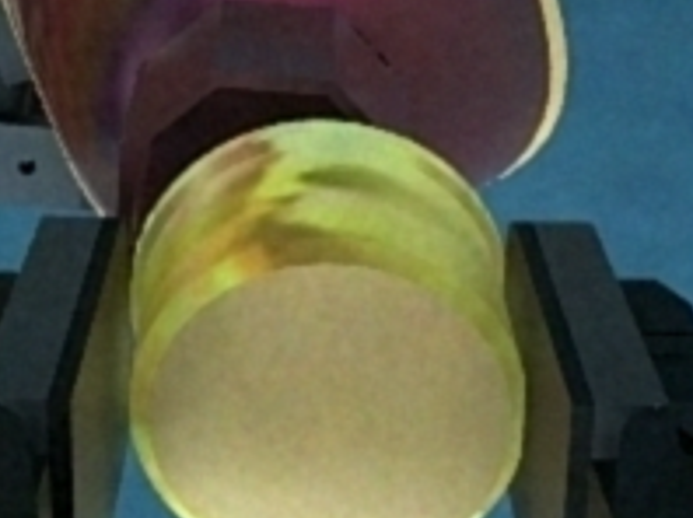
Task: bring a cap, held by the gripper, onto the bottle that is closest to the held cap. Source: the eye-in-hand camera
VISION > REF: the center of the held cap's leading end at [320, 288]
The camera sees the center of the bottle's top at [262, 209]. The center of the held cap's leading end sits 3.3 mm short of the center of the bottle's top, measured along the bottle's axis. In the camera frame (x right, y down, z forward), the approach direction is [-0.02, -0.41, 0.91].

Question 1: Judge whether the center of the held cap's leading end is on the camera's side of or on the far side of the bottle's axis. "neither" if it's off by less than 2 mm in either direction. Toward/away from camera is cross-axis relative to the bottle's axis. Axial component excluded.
Far side

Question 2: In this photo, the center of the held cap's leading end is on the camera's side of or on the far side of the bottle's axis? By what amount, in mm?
6 mm to the far side

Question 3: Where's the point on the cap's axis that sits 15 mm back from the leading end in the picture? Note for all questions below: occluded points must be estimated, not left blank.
[322, 372]

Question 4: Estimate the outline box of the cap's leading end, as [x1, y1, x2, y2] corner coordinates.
[132, 117, 506, 444]

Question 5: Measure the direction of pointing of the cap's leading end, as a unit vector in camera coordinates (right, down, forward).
[-0.03, -0.40, 0.92]

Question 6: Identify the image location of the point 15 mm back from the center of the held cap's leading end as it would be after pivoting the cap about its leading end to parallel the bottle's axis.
[320, 375]

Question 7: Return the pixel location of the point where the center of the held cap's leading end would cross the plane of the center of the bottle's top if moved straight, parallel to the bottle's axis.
[320, 270]

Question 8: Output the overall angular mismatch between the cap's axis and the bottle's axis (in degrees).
1
